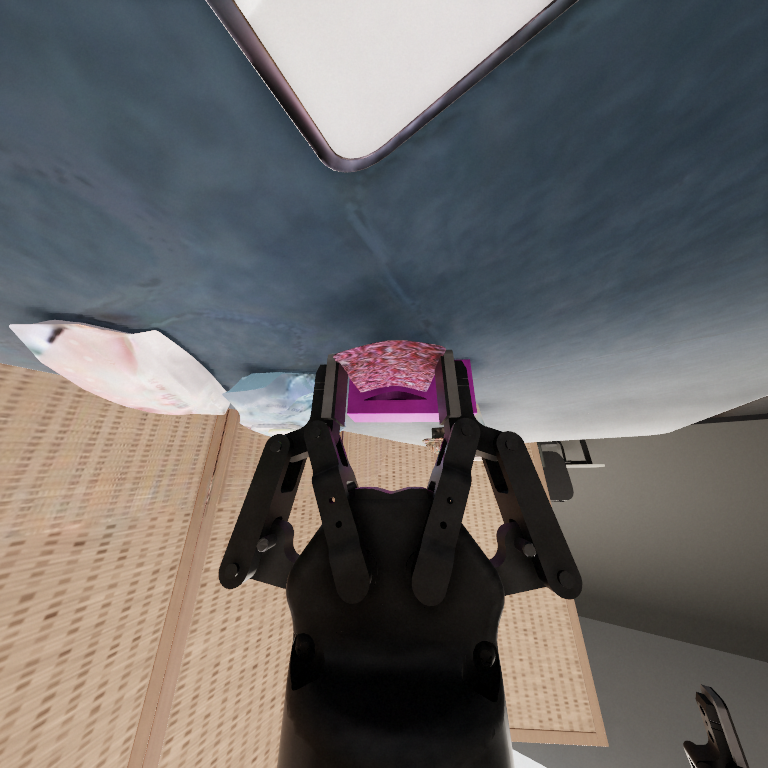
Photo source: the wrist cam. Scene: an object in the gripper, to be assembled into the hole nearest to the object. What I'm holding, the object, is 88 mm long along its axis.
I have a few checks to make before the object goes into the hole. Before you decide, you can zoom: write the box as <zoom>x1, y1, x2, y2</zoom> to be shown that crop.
<zoom>320, 300, 460, 440</zoom>
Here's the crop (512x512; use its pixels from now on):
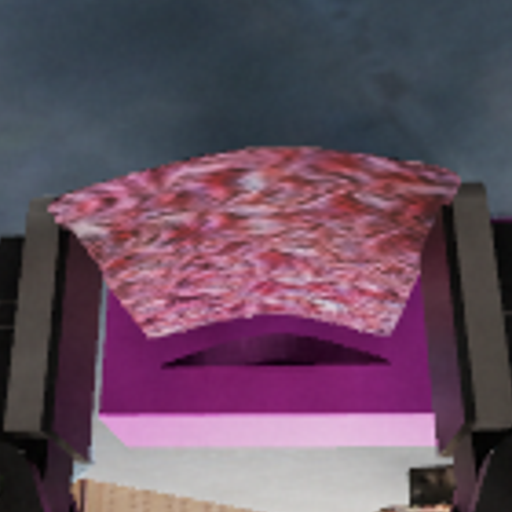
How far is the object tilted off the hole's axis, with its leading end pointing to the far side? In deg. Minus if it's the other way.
+6.3
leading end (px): (268, 325)
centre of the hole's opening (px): (273, 349)
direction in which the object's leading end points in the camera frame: [0.07, 0.26, 0.96]
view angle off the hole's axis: 18.5°
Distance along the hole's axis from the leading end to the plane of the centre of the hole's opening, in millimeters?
Unclear at this size: about 1 to 23 mm. A closer look would help.
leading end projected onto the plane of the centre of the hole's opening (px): (272, 350)
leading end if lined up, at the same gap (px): (270, 324)
